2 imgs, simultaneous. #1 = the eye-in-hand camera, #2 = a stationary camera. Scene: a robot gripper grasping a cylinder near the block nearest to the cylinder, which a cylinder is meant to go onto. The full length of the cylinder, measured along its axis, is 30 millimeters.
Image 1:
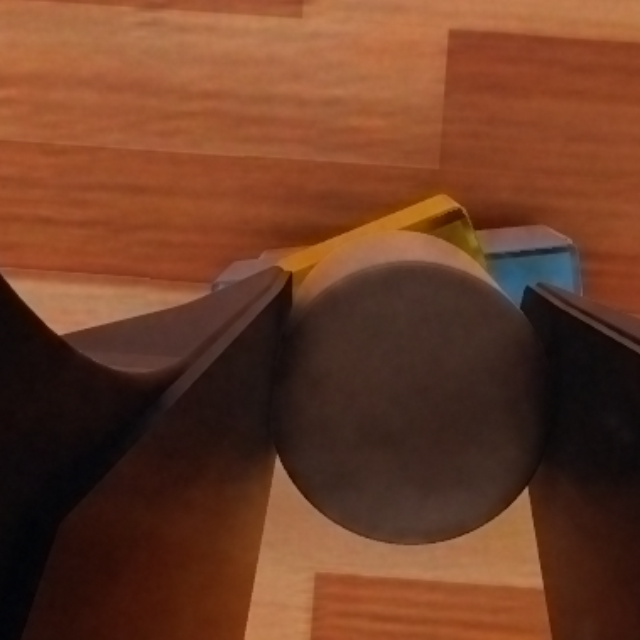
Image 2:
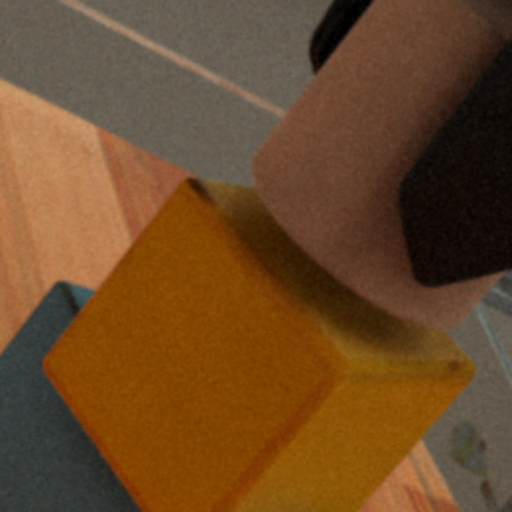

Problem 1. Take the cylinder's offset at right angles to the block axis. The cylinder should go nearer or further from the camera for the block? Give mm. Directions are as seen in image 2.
Further, 1.6 mm.
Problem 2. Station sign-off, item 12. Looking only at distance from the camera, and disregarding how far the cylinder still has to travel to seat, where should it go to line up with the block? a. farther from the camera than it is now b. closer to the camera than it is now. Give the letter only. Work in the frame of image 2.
a
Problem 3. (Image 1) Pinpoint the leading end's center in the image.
(397, 342)
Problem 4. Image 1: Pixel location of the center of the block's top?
(401, 347)
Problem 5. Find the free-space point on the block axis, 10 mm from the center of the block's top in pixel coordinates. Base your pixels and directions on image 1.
(404, 364)
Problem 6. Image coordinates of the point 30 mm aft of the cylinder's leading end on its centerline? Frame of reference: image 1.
(409, 403)
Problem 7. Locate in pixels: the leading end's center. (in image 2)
(355, 240)
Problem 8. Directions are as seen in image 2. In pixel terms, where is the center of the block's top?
(339, 273)
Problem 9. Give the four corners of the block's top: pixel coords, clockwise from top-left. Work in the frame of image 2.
(182, 169), (332, 196), (485, 369), (346, 368)
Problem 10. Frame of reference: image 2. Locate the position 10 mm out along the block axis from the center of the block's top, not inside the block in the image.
(393, 206)
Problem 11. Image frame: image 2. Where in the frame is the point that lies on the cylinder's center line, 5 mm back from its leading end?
(383, 206)
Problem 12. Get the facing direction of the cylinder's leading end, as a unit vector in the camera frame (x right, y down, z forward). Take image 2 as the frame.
[-0.61, 0.75, 0.25]
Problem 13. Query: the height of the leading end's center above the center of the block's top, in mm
4.7 mm
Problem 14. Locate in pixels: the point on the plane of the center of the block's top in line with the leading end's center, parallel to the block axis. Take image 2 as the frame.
(330, 272)
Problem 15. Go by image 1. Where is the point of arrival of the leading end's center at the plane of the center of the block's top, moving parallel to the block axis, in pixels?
(396, 335)
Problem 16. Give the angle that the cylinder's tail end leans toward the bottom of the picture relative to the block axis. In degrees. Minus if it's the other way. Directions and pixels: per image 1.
0
